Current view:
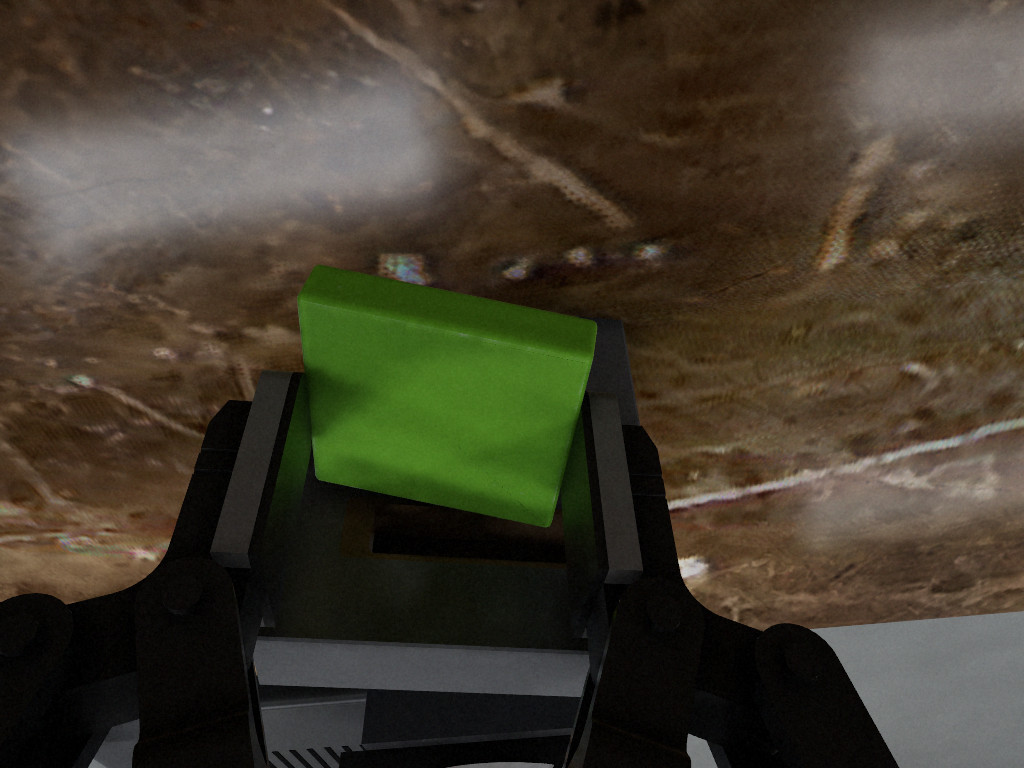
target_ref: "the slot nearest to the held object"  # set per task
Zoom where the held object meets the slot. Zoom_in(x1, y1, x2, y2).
zoom_in(120, 178, 710, 768)
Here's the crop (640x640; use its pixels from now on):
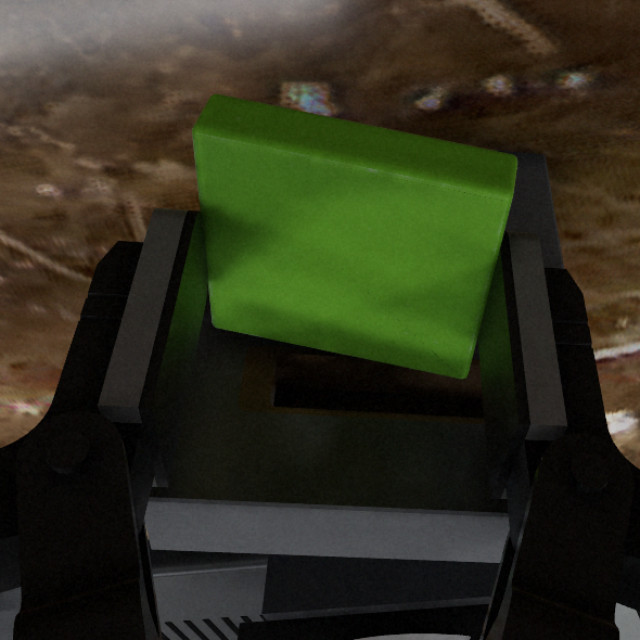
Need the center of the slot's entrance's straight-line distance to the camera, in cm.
16.8 cm
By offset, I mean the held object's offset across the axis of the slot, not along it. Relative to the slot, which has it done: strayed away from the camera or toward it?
away
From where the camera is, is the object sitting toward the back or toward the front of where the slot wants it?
back
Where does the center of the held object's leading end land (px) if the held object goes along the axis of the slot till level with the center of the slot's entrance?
[341, 357]
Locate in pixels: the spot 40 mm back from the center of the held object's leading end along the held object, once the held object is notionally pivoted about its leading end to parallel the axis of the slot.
[359, 180]
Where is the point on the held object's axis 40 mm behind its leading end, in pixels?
[357, 182]
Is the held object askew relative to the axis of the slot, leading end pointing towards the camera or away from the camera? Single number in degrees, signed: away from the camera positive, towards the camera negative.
1
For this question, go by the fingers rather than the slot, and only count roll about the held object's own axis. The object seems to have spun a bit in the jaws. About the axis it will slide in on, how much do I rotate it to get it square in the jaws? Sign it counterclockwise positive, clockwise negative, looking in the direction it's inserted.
10°
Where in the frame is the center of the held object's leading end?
[344, 335]
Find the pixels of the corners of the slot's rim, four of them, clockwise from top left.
[276, 352], [532, 368], [539, 421], [269, 406]
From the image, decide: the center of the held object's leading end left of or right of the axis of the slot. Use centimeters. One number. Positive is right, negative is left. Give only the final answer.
-1.31
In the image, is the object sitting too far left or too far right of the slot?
Left
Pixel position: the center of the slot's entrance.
[406, 386]
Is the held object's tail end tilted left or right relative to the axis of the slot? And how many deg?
0°
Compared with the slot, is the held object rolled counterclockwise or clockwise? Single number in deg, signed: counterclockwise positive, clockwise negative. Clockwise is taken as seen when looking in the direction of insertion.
-10
